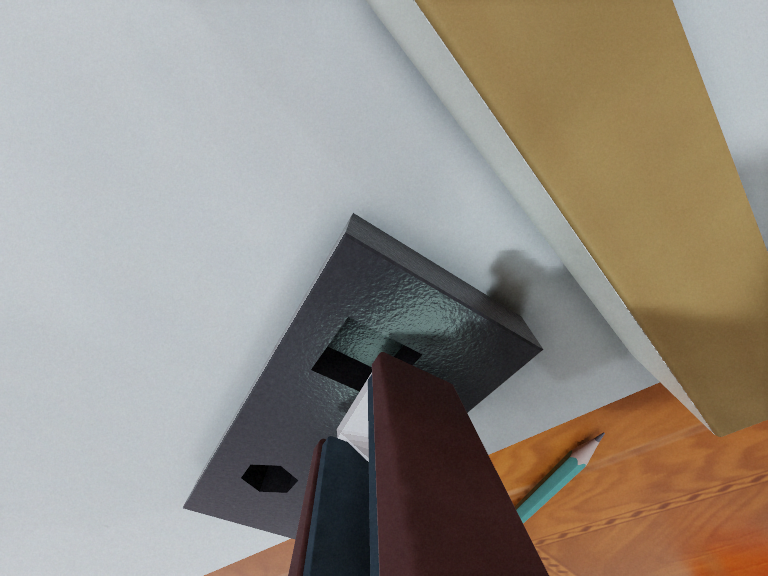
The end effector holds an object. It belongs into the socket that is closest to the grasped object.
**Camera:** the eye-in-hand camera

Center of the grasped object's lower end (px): (390, 408)
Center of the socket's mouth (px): (365, 362)
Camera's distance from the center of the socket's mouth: 8.3 cm
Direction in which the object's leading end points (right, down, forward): [-0.22, -0.45, 0.86]
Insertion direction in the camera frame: [0.02, -0.50, 0.87]
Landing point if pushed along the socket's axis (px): (390, 387)
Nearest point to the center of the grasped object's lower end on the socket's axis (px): (363, 382)
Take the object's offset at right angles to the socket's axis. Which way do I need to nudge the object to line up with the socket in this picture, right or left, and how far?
Left, 7.4 mm
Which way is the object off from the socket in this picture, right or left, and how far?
Right, 7.4 mm
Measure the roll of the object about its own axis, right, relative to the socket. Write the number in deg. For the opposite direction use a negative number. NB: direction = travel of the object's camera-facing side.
-4
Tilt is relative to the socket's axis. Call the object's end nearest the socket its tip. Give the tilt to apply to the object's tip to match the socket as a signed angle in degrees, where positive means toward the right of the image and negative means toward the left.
+14°
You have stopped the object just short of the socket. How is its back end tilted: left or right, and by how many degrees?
Right, 14°
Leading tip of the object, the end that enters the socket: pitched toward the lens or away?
Away
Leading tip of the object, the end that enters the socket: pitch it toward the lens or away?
Toward the lens
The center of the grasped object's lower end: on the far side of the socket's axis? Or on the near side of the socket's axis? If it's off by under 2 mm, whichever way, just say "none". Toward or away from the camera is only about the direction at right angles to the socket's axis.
Far side
